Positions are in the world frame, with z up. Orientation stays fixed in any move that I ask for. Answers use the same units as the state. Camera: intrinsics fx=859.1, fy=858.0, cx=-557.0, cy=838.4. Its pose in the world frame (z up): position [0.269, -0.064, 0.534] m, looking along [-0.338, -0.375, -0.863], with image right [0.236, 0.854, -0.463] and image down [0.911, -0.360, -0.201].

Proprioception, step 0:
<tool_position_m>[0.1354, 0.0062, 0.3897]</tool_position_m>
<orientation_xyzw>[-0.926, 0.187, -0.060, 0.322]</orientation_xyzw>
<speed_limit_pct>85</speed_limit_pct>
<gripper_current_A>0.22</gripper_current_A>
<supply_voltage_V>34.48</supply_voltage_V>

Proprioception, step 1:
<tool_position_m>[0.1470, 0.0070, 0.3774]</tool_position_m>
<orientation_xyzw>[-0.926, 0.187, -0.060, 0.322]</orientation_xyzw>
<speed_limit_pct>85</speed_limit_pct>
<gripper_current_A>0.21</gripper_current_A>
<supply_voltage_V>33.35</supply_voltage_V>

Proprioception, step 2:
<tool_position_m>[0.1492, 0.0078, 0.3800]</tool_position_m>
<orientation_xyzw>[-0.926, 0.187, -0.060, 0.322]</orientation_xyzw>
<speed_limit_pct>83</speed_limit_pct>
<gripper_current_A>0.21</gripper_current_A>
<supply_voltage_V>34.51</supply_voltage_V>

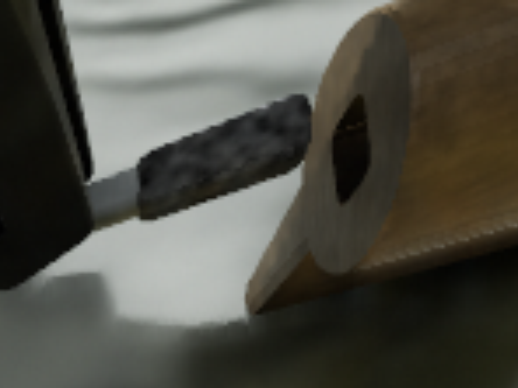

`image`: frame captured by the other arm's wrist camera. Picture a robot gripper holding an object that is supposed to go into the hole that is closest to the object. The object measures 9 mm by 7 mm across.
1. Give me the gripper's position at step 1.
[0.1470, 0.0070, 0.3774]
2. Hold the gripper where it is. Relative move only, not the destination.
[0.0000, 0.0000, 0.0000]
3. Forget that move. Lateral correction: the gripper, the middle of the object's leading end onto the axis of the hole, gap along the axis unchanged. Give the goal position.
[0.1513, 0.0072, 0.3752]
